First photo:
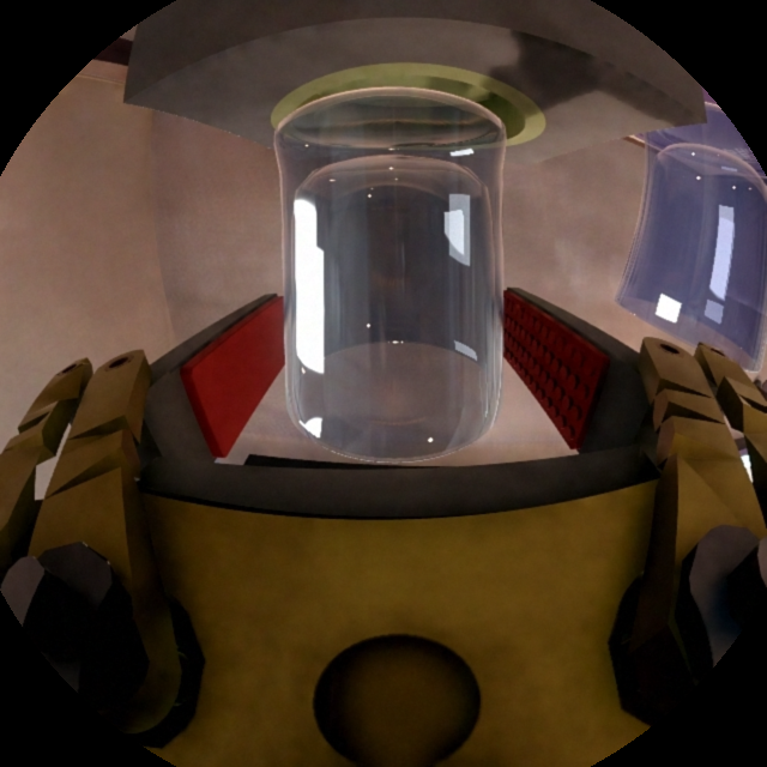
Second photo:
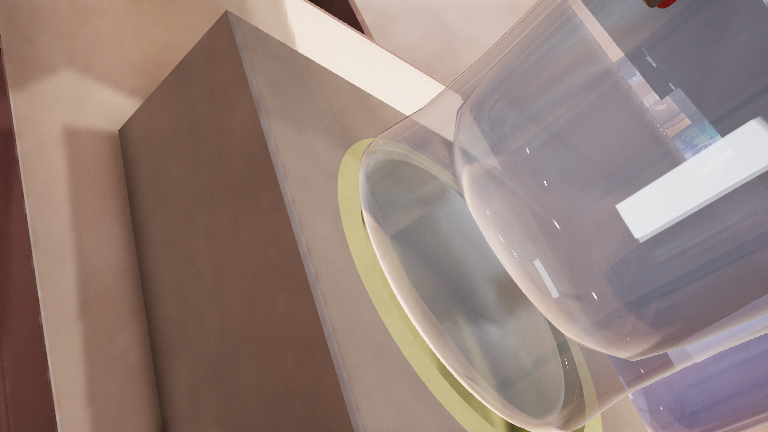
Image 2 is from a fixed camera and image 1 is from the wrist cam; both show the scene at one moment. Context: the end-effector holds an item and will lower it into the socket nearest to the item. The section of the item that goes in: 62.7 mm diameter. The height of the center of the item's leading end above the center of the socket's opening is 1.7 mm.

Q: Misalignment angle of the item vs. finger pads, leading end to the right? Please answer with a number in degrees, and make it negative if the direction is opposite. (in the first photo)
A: 1
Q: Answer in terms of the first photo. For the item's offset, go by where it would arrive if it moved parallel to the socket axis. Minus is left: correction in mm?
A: 5.0 mm
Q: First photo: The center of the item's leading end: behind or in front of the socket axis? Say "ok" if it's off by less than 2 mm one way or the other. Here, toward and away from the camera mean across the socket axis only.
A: ok
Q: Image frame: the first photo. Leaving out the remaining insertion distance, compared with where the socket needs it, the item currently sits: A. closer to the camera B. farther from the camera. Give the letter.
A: A
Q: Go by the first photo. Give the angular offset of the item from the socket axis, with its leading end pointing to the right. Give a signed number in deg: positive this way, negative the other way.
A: -1
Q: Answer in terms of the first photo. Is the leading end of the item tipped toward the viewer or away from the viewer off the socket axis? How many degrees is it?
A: toward, 1°
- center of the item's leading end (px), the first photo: (390, 126)
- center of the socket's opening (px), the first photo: (408, 122)
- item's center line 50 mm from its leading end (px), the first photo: (393, 289)
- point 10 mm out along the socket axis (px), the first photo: (408, 153)
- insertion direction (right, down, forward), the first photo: [-0.01, -0.86, -0.51]
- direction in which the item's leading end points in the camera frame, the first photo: [-0.02, -0.85, -0.52]
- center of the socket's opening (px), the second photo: (480, 293)
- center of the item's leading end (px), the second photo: (471, 280)
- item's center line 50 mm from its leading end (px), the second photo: (718, 114)
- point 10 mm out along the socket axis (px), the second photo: (522, 265)
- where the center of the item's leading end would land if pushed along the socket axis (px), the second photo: (464, 284)
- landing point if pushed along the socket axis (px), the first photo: (390, 121)
